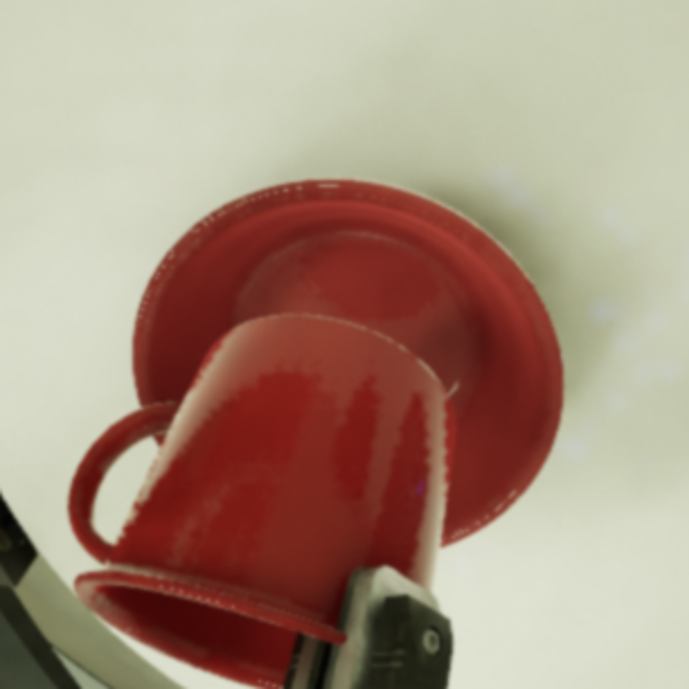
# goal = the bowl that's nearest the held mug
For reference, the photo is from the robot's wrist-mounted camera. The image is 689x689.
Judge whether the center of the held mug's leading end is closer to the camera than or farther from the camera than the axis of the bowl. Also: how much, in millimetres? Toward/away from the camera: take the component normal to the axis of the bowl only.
17.6 mm closer
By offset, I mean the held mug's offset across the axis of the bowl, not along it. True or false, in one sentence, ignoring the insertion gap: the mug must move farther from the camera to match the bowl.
True, it must move farther from the camera.
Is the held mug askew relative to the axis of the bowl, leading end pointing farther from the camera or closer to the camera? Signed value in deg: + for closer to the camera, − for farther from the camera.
20
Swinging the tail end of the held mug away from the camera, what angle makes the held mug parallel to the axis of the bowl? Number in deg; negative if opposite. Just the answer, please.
-20
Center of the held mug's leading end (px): [327, 404]
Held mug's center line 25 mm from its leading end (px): [306, 471]
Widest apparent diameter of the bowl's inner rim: 416 px
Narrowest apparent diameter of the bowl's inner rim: 353 px
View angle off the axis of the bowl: 34 degrees
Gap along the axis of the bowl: 26.5 mm
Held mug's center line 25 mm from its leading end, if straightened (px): [311, 453]
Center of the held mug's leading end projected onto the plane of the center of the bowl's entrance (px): [341, 364]
